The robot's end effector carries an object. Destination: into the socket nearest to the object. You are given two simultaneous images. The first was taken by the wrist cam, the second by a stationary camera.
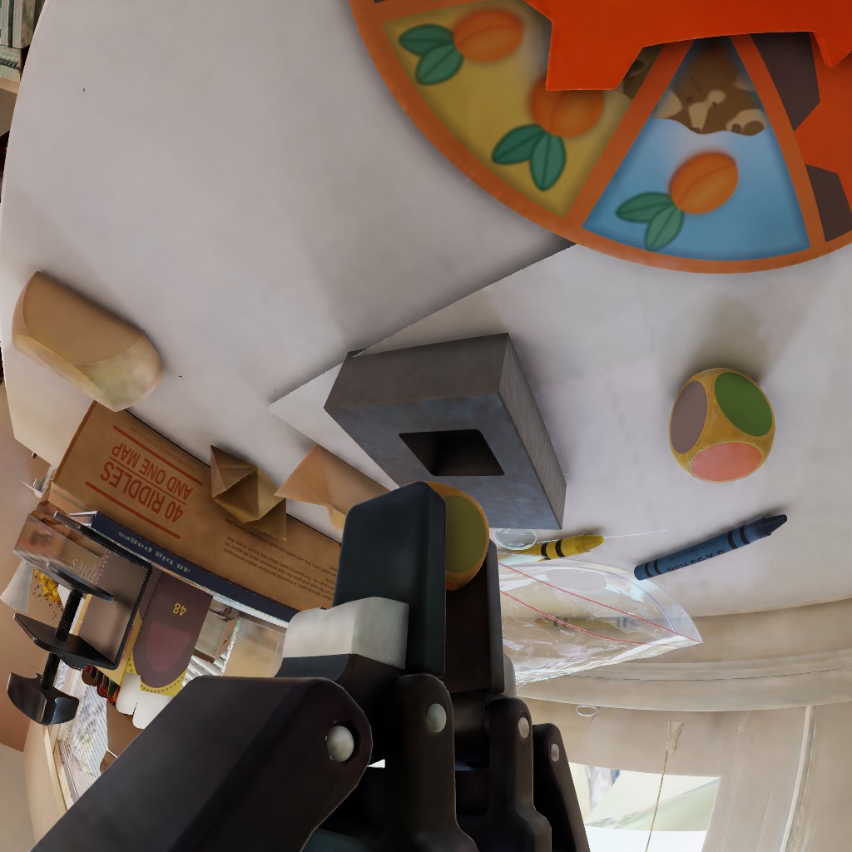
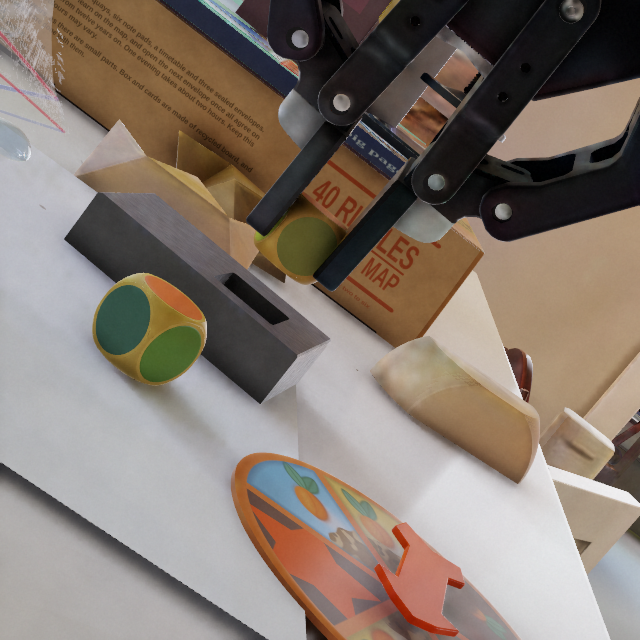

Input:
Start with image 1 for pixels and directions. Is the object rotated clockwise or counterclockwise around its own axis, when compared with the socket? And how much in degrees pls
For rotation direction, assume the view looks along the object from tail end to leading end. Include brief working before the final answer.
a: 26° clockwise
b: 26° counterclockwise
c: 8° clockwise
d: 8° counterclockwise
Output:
Across its leading end, its midline runs from [410, 480] to [470, 517]
Matched to the socket, that would run from [425, 479] to [456, 517]
So it's rolled about 26° counterclockwise
=> b
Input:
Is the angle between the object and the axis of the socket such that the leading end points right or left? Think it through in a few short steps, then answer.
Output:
Leading end at [442, 500]
10 mm back along its center line: [429, 538]
If it were straight, that would be at [432, 539]
The difference has a component of 2.7 px left
At about 4.46 px/mm, that's 2.7 / 4.46 = 0.6 mm
Its tail end leans asin(0.6 / 10) = 3° that way, so its leading end points right
=> right
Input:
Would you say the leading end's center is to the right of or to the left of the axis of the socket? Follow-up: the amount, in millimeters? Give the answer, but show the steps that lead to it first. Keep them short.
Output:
Leading end at [442, 500], socket at [453, 455]
Gap along the axis ≈ 12.3 mm
Pushed straight in, it lands at [452, 455]
Its miss has a component of 0.3 px left
Scale that way ≈ 4.06 px/mm
Offset = 0.3 / 4.06 = 0.1 mm
=> 0.1 mm left
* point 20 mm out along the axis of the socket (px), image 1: [435, 530]
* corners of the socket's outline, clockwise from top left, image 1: [396, 433], [478, 428], [505, 475], [432, 476]
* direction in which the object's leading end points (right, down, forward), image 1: [0.29, -0.81, 0.52]
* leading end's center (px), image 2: [279, 263]
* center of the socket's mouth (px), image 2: [252, 298]
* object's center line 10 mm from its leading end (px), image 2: [302, 235]
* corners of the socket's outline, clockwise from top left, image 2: [212, 276], [233, 272], [290, 318], [272, 325]
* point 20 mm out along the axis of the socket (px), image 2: [296, 241]
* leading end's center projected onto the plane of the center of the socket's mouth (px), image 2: [252, 297]
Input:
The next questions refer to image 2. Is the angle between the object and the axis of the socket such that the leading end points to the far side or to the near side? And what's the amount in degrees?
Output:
3° to the near side
